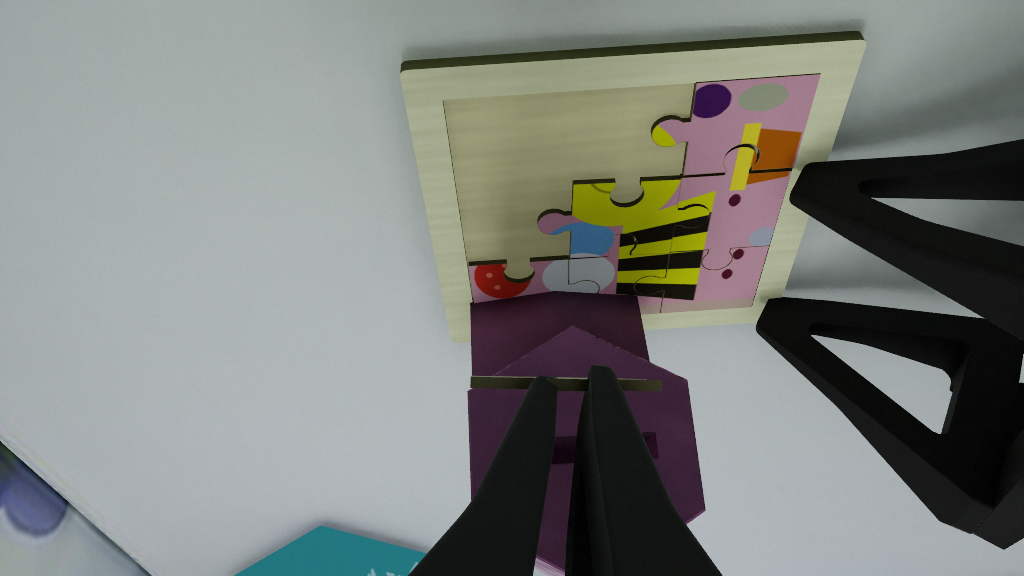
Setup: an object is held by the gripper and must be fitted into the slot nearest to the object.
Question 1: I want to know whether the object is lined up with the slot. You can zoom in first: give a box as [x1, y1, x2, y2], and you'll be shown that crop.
[370, 150, 780, 560]
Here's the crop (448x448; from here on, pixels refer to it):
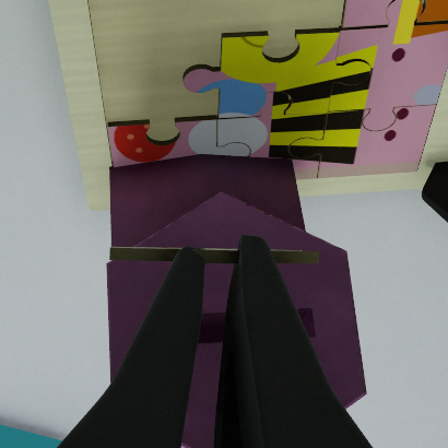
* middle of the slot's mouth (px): (233, 326)
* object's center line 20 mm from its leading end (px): (200, 253)
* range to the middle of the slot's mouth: 18.9 cm
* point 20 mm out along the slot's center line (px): (243, 306)
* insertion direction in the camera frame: [-0.01, 0.37, 0.93]
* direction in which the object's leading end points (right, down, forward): [-0.04, 0.10, 0.99]

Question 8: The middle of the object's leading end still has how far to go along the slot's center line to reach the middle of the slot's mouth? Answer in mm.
Unclear when looking along the axis: roughly 24 to 44 mm. A look from the side would help.
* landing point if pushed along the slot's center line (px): (184, 287)
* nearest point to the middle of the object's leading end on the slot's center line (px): (247, 297)
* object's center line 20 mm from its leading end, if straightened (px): (196, 219)

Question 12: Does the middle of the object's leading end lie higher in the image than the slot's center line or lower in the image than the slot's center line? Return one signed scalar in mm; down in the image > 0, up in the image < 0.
-8.4

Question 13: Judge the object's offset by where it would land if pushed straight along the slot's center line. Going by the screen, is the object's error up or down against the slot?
The error is up on the screen.

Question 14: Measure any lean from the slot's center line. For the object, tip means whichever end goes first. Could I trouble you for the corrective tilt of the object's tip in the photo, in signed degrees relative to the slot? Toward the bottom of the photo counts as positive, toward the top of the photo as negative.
+16°

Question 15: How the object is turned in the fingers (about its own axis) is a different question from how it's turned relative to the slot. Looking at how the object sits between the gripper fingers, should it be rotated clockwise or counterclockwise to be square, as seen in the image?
Clockwise

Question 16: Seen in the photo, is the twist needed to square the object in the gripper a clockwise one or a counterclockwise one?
It's a clockwise twist.

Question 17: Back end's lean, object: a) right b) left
a

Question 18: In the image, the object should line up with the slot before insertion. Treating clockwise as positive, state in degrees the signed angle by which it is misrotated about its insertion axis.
+4°
